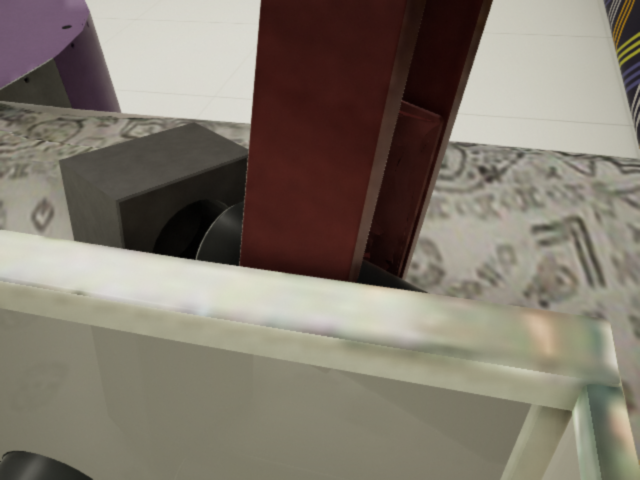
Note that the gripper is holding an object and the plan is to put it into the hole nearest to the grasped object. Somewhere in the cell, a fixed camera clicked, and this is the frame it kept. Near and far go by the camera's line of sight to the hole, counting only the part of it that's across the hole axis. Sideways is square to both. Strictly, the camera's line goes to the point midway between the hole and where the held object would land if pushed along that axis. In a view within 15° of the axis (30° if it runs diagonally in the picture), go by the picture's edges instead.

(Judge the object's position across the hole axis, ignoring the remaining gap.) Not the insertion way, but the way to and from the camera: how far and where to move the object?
3.3 mm farther from the camera
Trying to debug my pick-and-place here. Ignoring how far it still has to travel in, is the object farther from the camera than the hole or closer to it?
Closer
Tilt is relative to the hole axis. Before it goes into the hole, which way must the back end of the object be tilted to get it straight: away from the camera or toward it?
The back end must be tilted 14.9° toward the camera.
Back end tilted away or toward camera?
away
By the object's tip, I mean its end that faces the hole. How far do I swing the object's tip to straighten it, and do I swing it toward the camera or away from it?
14.9°, away from the camera
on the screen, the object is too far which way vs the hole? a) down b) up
b
